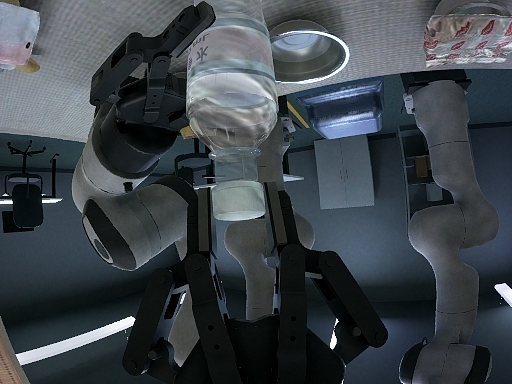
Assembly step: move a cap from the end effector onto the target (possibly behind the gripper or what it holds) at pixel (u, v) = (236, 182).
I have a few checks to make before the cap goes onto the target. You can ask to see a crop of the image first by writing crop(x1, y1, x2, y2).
crop(190, 150, 290, 250)
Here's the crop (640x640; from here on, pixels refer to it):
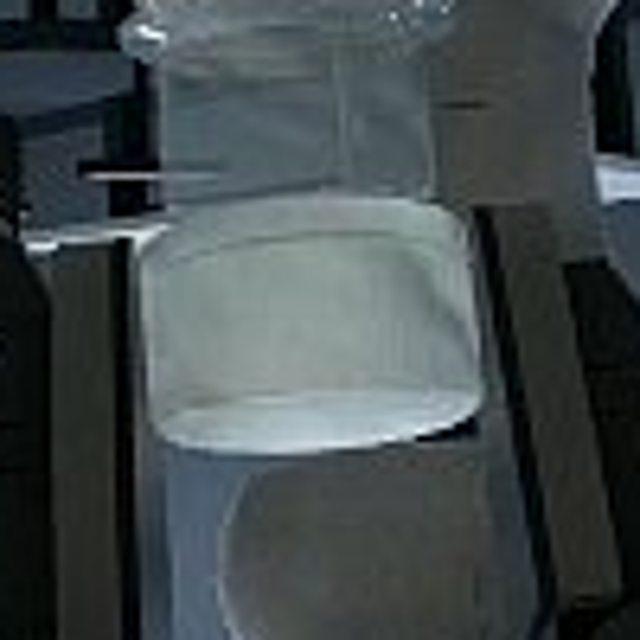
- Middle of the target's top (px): (300, 207)
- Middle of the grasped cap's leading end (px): (302, 250)
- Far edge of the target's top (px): (301, 218)
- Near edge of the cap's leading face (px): (298, 195)
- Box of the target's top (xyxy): [164, 190, 436, 222]
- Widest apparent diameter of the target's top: 273 px
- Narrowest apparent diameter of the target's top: 24 px
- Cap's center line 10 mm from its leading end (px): (311, 356)
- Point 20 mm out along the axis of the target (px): (317, 425)
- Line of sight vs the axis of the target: 85°
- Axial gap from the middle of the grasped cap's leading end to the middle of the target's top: 4 mm
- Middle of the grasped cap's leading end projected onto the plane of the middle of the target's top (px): (299, 208)
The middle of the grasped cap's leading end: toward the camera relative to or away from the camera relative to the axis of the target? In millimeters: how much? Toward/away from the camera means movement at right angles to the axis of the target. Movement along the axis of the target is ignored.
Unclear from this view: somewhere between 18 mm toward and 10 mm away. A closer look or another angle would help.
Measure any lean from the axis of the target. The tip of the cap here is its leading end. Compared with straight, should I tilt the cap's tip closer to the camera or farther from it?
Closer to the camera.
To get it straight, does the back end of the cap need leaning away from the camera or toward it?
Away from the camera
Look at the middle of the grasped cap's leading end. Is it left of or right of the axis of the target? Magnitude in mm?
0 mm
